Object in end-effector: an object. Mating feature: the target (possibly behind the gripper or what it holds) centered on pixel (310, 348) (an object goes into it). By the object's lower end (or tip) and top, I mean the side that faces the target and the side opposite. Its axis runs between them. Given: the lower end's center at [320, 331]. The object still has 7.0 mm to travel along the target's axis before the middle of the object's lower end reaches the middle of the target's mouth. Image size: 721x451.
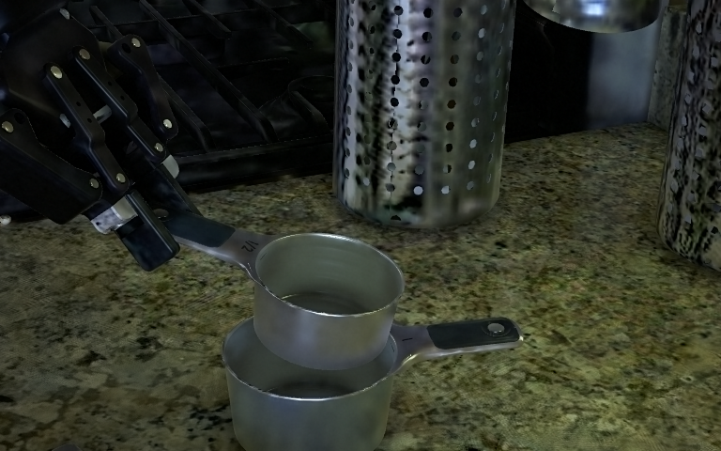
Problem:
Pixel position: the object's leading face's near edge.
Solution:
[319, 371]
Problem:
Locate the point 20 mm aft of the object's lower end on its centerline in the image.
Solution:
[325, 297]
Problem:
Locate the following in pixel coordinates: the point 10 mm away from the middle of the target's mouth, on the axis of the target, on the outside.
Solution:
[311, 331]
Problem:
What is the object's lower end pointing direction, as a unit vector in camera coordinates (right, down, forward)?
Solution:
[-0.15, 0.86, 0.49]
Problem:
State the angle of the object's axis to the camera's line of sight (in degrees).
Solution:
55
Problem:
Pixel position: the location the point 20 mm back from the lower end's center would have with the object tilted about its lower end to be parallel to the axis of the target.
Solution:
[320, 295]
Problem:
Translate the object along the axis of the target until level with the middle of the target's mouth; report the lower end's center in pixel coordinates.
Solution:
[319, 343]
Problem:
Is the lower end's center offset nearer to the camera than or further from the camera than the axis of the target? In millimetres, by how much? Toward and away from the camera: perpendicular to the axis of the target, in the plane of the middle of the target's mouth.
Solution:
4.7 mm further
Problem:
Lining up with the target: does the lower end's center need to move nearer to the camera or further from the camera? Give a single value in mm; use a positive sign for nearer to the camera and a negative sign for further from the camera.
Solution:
4.7
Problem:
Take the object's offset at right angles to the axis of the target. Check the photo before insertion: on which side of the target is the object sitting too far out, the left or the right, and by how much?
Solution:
The right, 4.4 mm
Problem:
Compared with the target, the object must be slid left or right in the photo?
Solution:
Left
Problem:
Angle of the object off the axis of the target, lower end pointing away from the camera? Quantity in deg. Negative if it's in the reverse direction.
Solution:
3
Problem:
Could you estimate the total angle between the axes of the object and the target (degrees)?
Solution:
8
